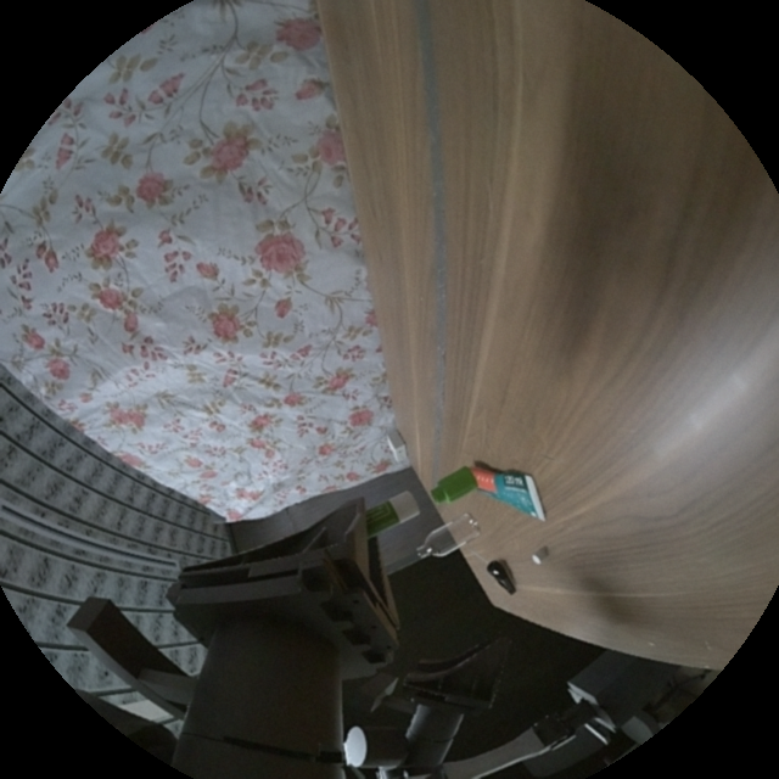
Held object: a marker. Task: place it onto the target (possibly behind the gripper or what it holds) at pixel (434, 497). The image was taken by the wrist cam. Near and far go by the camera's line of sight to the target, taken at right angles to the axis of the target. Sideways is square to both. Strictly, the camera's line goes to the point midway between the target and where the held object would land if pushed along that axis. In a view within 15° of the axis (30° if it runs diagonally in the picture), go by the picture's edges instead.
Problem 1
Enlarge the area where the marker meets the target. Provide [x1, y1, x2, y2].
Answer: [340, 450, 470, 580]
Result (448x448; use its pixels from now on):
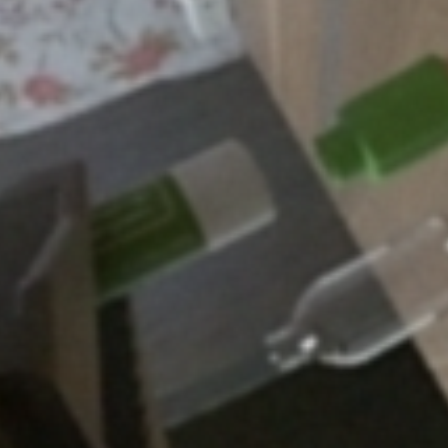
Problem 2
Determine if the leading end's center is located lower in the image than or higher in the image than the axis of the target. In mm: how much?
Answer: 3.7 mm higher
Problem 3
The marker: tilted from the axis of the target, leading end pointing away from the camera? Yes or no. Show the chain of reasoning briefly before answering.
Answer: If it were straight, the marker would be seen about 86° from end-on
It's seen about 79° from end-on
Its rear end leans 86 - 79 = 7° toward the camera, so its leading end points away from the camera
Answer: yes
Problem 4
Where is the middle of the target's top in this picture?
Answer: (326, 163)
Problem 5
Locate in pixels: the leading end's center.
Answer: (254, 178)
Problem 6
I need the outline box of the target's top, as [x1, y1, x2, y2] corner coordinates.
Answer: [311, 138, 340, 188]
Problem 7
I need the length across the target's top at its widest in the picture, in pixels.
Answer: 57
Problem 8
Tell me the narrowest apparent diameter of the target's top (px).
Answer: 8
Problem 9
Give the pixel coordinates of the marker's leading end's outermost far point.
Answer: (247, 182)
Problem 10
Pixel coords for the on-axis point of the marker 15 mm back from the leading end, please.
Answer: (182, 213)
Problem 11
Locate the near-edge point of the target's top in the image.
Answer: (329, 161)
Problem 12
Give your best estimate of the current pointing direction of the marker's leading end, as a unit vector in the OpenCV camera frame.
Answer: [0.89, -0.36, 0.27]
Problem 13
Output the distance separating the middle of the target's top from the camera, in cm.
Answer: 19.3 cm
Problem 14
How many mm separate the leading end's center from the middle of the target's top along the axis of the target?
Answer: 12.4 mm
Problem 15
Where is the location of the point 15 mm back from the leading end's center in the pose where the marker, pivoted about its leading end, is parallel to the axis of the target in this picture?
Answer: (182, 214)
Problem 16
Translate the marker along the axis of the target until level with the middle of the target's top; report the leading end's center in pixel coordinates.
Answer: (312, 148)
